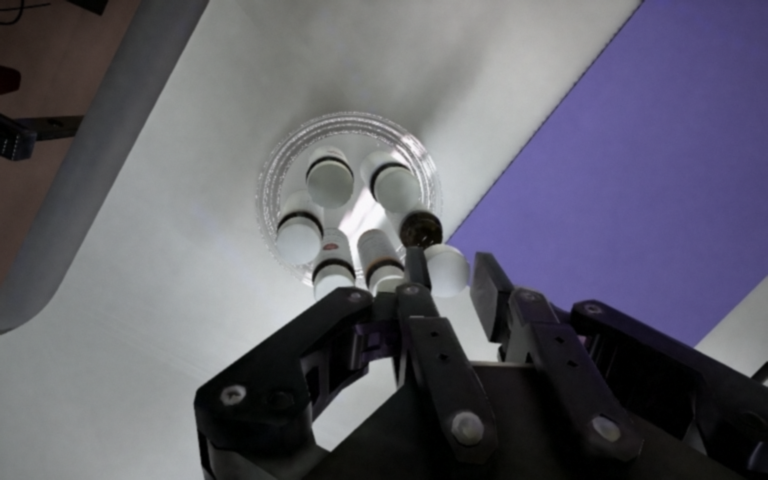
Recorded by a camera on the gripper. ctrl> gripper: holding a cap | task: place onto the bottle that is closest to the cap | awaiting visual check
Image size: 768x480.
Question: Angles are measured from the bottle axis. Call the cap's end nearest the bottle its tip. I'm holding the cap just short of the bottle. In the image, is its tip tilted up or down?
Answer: Down
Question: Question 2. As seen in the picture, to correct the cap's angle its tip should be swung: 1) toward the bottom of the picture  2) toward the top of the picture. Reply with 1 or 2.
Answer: 2
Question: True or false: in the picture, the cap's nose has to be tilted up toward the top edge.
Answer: True
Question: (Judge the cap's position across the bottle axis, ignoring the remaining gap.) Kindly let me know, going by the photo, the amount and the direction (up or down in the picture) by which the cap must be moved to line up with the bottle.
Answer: Up, 4.0 mm
